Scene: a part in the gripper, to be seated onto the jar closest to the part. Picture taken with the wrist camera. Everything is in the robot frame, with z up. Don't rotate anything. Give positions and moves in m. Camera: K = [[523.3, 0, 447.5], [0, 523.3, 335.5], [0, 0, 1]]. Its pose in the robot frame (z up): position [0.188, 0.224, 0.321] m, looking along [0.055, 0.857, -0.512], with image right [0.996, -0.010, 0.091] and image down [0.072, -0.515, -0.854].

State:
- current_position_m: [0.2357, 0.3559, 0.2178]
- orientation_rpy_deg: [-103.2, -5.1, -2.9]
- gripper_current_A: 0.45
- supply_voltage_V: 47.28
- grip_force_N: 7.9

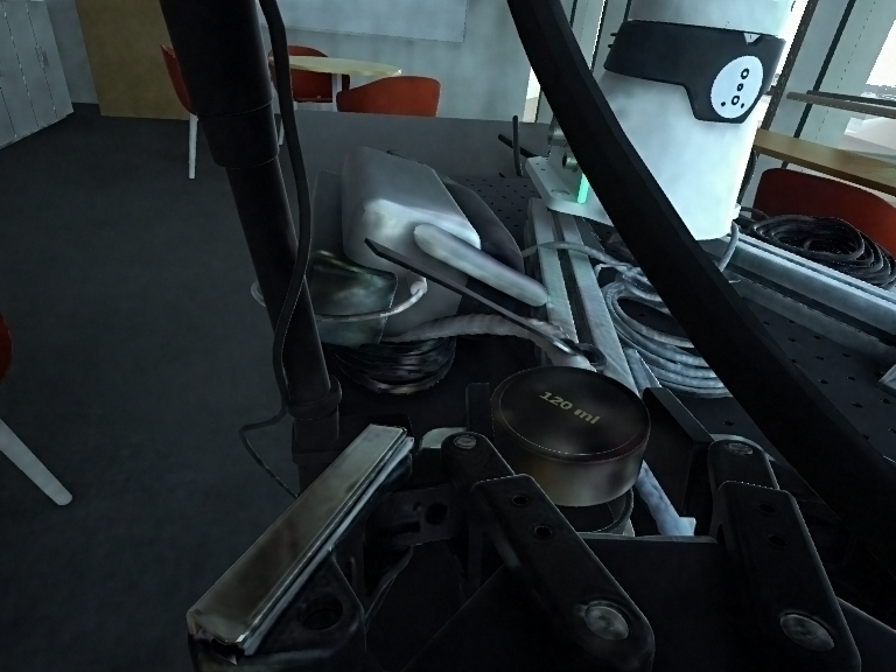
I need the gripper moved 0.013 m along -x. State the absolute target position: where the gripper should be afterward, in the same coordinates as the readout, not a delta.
[0.2227, 0.3559, 0.2178]
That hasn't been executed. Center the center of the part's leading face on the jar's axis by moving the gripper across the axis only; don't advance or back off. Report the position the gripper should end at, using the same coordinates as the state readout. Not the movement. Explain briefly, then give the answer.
Now at [0.2357, 0.3559, 0.2178]
Move by [0.0044, 0.0017, 0.0000]
x: 0.2357 + 0.0044 = 0.2401
y: 0.3559 + 0.0017 = 0.3576
z: 0.2178 + 0.0000 = 0.2178
So: [0.2401, 0.3576, 0.2178]
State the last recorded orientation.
[-103.2, -5.1, -2.9]
